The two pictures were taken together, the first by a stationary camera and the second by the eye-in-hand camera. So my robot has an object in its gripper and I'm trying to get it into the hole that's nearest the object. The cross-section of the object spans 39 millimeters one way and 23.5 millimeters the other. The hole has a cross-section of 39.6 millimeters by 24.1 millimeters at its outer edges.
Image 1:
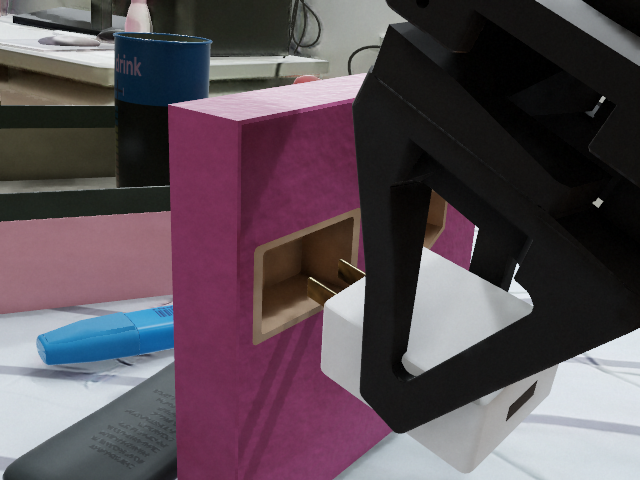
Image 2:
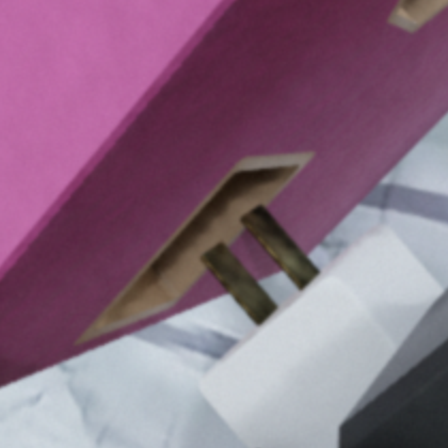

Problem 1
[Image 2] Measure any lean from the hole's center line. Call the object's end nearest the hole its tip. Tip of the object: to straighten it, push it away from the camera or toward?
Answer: Away
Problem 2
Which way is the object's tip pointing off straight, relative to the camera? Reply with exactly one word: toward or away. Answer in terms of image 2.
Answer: toward
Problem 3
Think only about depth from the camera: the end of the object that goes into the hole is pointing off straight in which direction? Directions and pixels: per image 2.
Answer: Toward the camera
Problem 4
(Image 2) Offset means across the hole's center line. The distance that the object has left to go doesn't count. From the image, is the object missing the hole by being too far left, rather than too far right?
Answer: No
